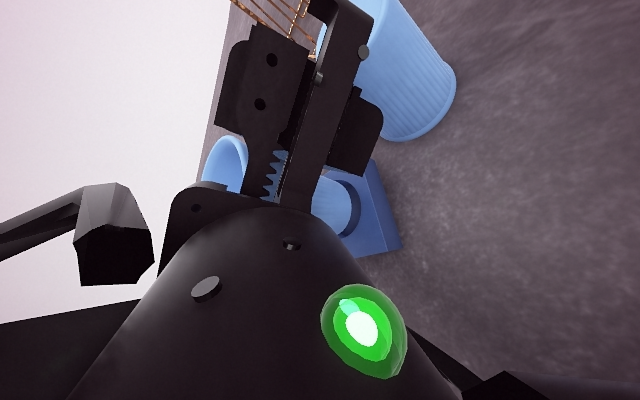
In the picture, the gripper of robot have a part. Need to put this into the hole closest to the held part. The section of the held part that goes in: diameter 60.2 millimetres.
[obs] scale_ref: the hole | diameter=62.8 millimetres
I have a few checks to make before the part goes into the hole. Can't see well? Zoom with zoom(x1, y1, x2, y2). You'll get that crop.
zoom(300, 160, 400, 260)
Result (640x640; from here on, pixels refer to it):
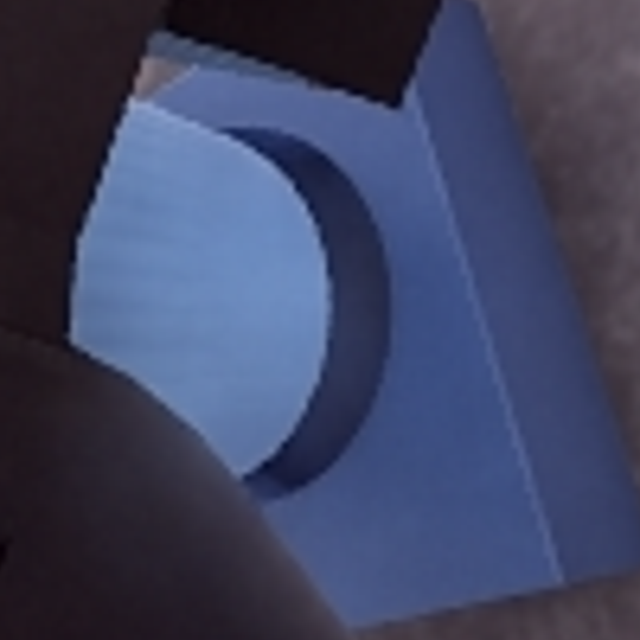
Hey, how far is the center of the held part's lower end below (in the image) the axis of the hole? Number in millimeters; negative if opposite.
0
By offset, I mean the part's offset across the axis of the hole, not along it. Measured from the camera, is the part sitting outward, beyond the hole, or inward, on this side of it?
Inward
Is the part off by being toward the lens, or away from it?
Toward the lens, 5 mm.
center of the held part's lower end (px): (188, 311)
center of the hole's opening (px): (229, 314)
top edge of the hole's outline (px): (244, 127)
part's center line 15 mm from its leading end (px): (120, 306)
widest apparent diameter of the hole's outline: 379 px
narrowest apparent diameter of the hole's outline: 291 px
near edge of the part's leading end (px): (334, 323)
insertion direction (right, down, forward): [0.70, 0.08, 0.71]
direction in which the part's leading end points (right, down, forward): [0.70, 0.08, 0.71]
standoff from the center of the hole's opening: 16 mm
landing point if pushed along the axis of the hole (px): (252, 316)
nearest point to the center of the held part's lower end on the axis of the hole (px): (165, 309)
